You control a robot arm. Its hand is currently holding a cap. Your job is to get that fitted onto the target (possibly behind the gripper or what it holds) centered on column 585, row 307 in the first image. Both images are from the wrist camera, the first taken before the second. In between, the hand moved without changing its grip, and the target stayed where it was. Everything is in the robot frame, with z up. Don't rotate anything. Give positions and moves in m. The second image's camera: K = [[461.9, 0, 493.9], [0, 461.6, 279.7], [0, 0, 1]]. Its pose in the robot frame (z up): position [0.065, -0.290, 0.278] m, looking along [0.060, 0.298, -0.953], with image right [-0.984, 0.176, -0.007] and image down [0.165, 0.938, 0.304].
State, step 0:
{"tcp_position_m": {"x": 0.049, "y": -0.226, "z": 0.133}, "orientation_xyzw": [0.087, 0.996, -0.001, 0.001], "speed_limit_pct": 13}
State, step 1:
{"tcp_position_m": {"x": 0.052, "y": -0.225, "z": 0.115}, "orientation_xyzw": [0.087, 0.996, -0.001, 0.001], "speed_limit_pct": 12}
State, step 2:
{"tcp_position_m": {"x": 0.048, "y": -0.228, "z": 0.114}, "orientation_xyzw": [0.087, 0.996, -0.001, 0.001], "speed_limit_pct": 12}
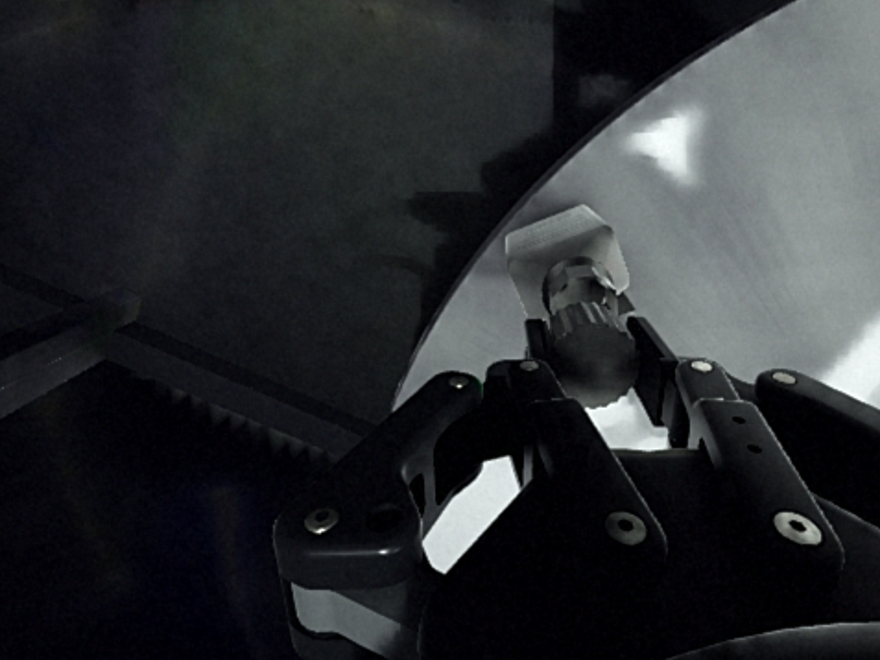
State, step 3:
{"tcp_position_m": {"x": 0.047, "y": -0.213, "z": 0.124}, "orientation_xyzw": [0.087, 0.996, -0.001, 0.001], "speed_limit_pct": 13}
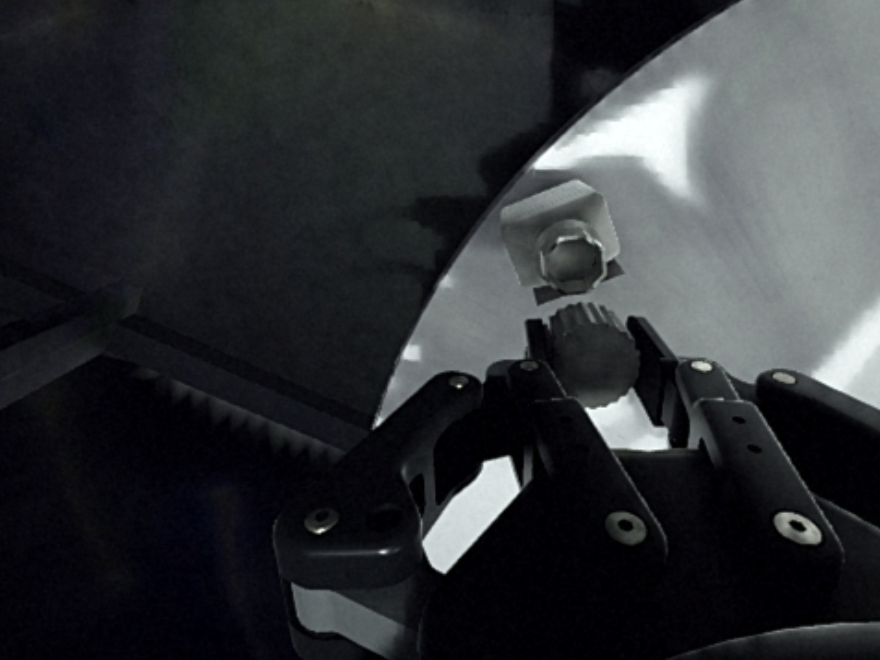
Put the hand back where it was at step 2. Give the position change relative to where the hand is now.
{"x": 0.001, "y": -0.015, "z": -0.010}
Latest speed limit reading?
13%
